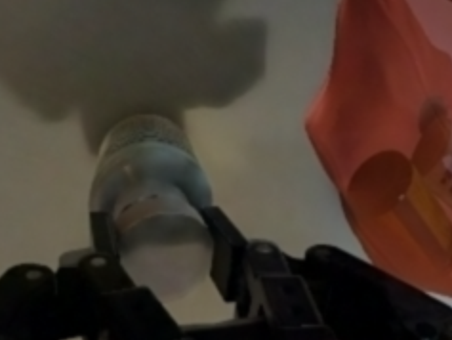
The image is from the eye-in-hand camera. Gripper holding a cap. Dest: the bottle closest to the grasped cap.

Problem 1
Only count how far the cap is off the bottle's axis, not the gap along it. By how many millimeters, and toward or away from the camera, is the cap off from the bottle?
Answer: 1.6 mm away from the camera.
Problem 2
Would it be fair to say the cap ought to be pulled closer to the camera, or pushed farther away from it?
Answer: pulled
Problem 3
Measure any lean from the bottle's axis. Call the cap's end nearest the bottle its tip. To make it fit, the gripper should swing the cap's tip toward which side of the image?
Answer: Right
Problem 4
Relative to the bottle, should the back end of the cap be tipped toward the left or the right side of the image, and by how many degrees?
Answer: Toward the left side, 8 degrees
